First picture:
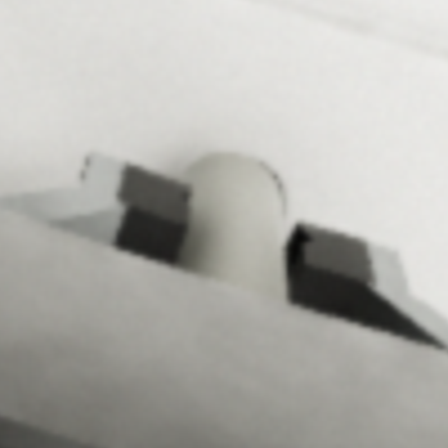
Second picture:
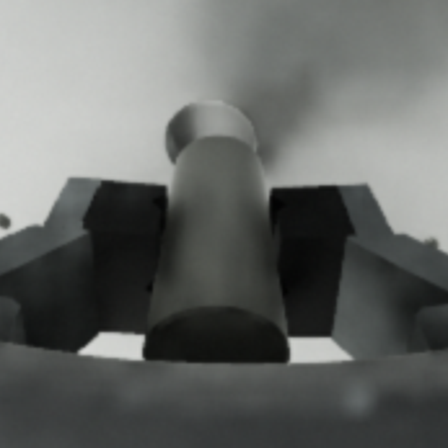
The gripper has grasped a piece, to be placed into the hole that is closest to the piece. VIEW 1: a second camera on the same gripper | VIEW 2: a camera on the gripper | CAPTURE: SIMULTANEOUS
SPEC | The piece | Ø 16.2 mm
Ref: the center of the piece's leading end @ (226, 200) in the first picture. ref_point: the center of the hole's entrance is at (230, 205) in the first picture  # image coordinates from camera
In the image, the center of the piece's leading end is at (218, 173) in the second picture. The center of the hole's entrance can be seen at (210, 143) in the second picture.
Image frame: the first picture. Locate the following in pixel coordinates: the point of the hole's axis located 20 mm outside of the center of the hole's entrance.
(237, 266)
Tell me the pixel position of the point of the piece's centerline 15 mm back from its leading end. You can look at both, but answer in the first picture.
(225, 241)
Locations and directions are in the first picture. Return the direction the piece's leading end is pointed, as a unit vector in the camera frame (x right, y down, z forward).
[-0.03, -0.21, 0.98]
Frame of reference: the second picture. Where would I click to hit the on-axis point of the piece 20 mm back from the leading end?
(217, 231)
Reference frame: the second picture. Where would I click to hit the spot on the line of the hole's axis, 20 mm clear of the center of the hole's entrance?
(198, 187)
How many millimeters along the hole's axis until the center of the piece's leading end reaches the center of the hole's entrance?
7 mm
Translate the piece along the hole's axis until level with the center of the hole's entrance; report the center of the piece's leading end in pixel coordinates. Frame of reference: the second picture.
(221, 160)
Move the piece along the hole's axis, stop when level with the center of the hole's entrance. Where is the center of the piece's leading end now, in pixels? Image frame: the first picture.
(224, 182)
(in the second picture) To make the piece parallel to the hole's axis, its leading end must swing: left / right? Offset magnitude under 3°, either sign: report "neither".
Right
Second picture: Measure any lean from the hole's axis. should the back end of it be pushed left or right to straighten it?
left
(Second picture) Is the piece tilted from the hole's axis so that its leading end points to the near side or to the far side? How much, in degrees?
1° to the near side
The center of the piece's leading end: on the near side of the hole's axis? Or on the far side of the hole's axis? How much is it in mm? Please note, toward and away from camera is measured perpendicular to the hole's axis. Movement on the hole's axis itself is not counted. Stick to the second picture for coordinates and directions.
3 mm to the far side
